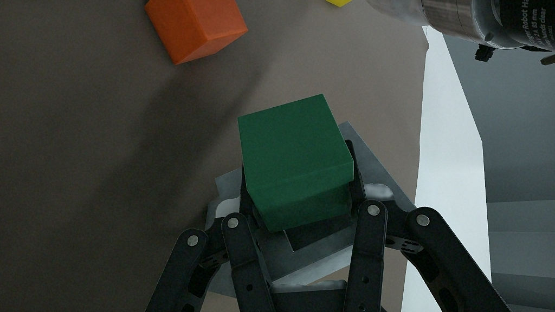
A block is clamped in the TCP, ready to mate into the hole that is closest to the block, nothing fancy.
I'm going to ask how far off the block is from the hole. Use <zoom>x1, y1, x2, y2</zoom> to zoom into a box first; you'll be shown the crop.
<zoom>180, 42, 450, 312</zoom>
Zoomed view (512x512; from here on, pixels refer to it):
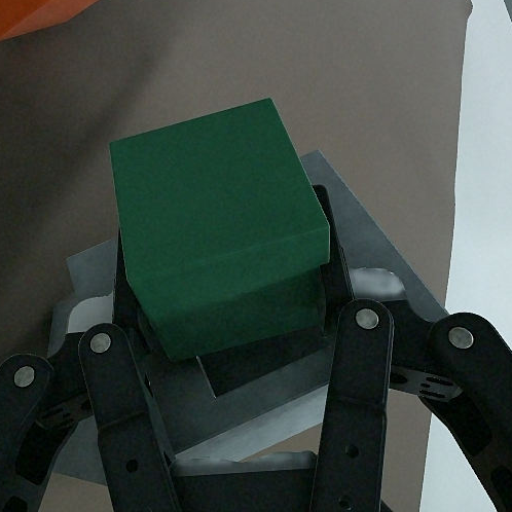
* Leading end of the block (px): (230, 276)
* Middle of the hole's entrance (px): (256, 293)
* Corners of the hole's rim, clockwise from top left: (158, 265), (290, 206), (371, 326), (213, 398)
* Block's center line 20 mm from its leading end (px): (222, 241)
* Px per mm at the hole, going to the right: 3.2
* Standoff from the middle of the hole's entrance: 2 mm
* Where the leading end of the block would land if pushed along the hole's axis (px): (231, 279)
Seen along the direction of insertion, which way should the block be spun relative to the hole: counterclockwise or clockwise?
It should be spun counterclockwise.
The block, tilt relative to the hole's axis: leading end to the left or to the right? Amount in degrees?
1° left
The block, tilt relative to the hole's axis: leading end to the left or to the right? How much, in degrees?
1° left
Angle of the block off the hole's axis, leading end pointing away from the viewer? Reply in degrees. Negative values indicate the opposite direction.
-1
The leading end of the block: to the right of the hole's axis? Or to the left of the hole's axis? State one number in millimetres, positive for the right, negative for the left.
-6
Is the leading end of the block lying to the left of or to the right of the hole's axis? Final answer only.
Left
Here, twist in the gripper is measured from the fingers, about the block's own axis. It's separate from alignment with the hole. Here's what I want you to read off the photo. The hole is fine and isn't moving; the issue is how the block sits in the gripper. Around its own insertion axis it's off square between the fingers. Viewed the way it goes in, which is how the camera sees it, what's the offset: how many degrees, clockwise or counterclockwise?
9 degrees counterclockwise
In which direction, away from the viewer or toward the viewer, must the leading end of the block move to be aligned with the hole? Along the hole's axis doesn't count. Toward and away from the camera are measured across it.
Toward
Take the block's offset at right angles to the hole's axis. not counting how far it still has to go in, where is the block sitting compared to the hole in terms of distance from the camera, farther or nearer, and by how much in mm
farther, 7 mm
